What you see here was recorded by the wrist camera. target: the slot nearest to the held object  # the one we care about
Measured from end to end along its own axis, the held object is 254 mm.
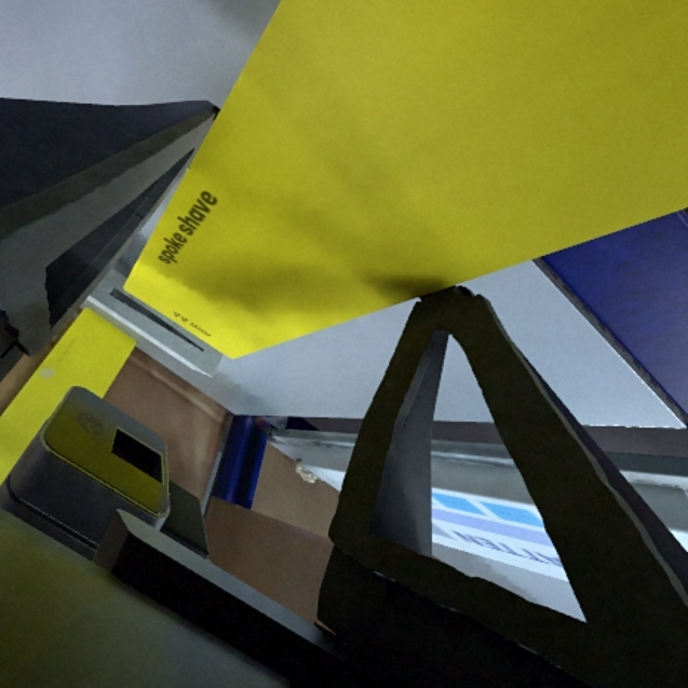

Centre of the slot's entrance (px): [160, 320]
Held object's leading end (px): [178, 324]
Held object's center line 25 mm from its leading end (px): [193, 312]
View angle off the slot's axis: 16°
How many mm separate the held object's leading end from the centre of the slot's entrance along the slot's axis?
Unclear at this size: about 28 to 53 mm. A closer look would settle it.
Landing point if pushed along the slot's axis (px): [158, 322]
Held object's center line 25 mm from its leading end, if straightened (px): [194, 325]
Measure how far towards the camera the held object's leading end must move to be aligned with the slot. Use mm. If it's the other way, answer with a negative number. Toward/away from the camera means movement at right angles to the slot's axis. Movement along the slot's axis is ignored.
-1
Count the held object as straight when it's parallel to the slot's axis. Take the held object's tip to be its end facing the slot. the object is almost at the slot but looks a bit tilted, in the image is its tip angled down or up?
its tip is angled down.
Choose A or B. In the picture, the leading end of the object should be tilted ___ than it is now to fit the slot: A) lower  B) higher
B
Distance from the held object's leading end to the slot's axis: 2 mm
